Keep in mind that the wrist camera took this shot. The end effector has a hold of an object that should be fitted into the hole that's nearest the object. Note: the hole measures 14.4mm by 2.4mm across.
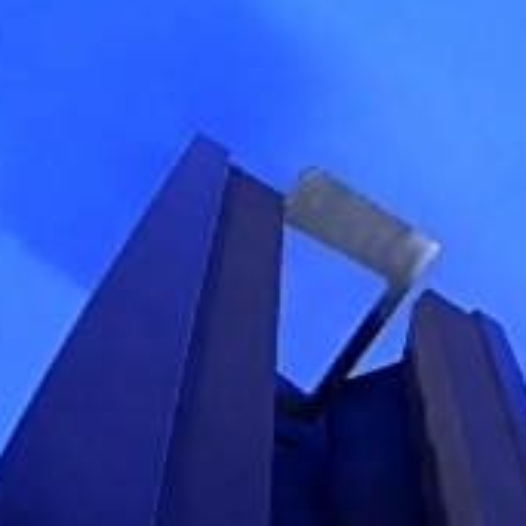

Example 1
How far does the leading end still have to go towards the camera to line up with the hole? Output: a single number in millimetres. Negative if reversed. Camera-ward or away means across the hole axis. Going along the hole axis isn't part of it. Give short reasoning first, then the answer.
Leading end at (273, 410), hole at (246, 422)
Gap along the axis ≈ 2.3 mm
Pushed straight in, it lands at (264, 424)
Its miss has a component of 8.8 px farther from the camera
Scale that way ≈ 3.36 px/mm
Offset = 8.8 / 3.36 = 2.6 mm
So: 2.6
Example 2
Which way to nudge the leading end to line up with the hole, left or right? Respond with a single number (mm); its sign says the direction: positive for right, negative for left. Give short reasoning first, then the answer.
Leading end at (273, 410), hole at (246, 422)
Gap along the axis ≈ 2.3 mm
Pushed straight in, it lands at (264, 424)
Its miss has a component of 15.3 px right
Scale that way ≈ 7.84 px/mm
Offset = 15.3 / 7.84 = 2.0 mm
So: -2.0
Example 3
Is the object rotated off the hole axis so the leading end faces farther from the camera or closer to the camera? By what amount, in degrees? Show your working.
Leading end at (273, 410)
20 mm back along its center line: (362, 283)
If it were straight, that would be at (361, 284)
The difference has a component of 1.7 px farther from the camera
At about 1.68 px/mm, that's 1.7 / 1.68 = 1.0 mm
Its tail end leans asin(1.0 / 20) = 3° that way, so its leading end points closer to the camera
So: Closer, 3 deg
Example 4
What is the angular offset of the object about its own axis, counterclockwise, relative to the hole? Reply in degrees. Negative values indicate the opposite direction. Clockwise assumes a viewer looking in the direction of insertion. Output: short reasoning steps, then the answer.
Across its leading end, its midline runs from (233, 397) to (310, 423)
Matched to the hole, that would run from (229, 388) to (314, 431)
So it's rolled about 18° counterclockwise
So: 18
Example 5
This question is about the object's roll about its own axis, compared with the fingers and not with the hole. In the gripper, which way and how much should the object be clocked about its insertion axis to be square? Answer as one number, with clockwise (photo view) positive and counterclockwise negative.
18°
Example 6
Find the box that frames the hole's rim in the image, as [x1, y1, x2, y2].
[196, 393, 295, 450]
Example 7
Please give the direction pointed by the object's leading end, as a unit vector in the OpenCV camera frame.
[-0.56, 0.80, 0.24]
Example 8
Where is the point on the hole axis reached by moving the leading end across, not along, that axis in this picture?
(255, 408)
